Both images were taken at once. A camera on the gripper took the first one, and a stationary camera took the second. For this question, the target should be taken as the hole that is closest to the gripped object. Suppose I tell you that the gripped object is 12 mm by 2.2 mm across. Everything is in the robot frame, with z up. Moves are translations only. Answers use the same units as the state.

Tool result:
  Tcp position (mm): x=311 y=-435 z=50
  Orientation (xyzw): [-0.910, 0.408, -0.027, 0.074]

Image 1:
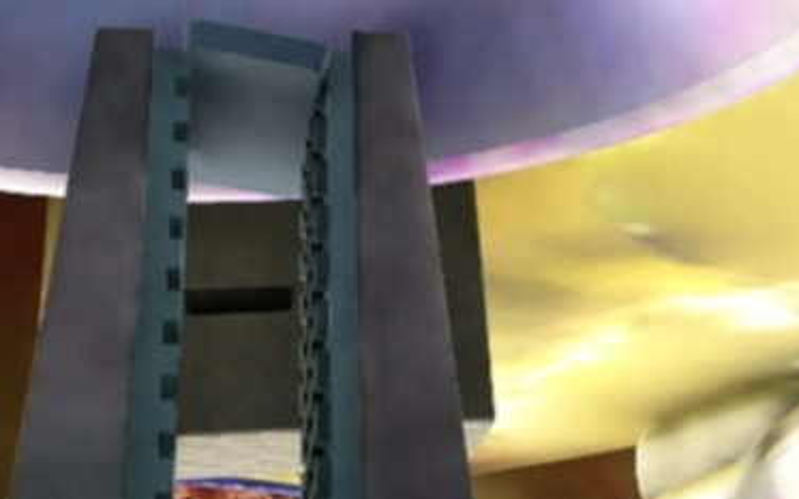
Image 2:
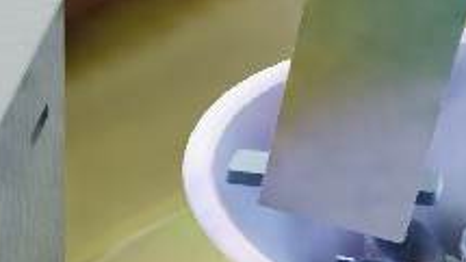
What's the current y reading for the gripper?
-435 mm

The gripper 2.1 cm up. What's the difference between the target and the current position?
x=0 y=0 z=21
